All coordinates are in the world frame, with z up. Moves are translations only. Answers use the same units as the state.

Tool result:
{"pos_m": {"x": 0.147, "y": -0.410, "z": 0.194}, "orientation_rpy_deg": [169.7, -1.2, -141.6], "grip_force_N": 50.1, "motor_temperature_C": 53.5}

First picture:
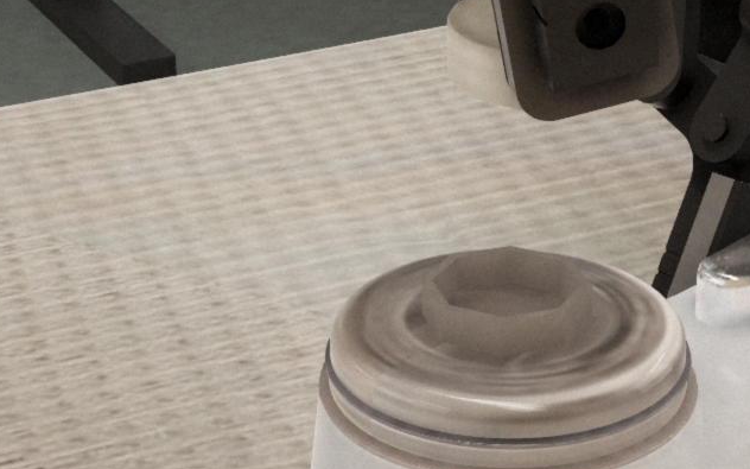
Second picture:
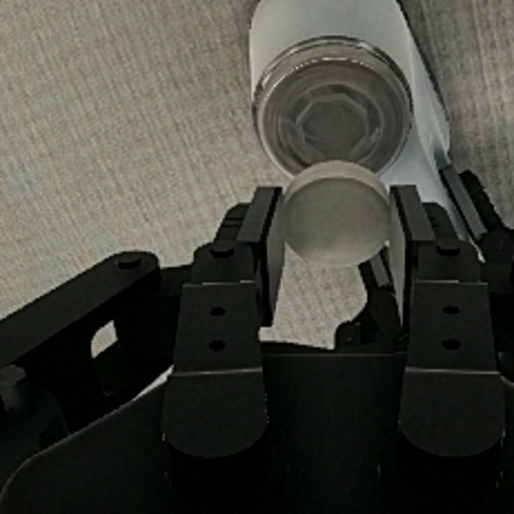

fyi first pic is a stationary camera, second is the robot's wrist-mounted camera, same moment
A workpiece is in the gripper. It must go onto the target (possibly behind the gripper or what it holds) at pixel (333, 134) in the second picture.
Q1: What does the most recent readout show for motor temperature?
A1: 53.5 C
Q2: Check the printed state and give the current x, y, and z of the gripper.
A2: {"x": 0.147, "y": -0.410, "z": 0.194}
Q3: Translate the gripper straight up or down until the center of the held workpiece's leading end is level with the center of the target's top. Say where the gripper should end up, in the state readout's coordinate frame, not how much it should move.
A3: {"x": 0.147, "y": -0.410, "z": 0.161}
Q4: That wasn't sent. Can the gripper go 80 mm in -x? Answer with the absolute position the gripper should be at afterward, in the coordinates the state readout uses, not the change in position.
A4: {"x": 0.067, "y": -0.410, "z": 0.194}
